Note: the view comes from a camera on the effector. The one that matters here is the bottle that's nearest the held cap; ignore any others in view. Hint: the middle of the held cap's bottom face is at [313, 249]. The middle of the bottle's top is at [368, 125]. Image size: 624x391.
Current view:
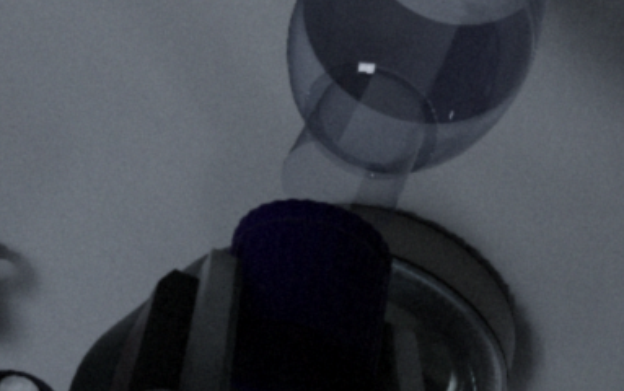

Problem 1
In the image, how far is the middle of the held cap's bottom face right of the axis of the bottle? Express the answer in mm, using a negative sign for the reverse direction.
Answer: +0.5

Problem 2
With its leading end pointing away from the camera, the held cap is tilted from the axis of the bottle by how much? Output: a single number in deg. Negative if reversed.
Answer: -6

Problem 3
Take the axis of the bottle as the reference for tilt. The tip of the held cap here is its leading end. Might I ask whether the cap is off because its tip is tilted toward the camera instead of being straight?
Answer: Yes

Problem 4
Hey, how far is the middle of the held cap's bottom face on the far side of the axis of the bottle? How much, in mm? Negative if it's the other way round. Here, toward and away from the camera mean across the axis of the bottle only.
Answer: -2.2

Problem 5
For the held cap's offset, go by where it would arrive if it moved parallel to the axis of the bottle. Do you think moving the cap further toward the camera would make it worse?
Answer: Yes

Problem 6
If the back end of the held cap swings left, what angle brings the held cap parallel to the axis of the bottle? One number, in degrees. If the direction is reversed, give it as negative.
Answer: +10

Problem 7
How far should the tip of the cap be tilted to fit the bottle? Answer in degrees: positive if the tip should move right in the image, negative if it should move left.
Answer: +10°
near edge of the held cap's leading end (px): [336, 202]
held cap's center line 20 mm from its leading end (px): [292, 342]
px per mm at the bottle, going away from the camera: 3.5
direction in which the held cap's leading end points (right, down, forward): [0.20, -0.70, 0.69]
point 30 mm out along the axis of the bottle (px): [328, 210]
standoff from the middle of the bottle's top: 43.1 mm
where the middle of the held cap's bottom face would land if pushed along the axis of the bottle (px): [373, 119]
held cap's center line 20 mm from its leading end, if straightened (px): [275, 328]
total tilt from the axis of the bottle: 12°
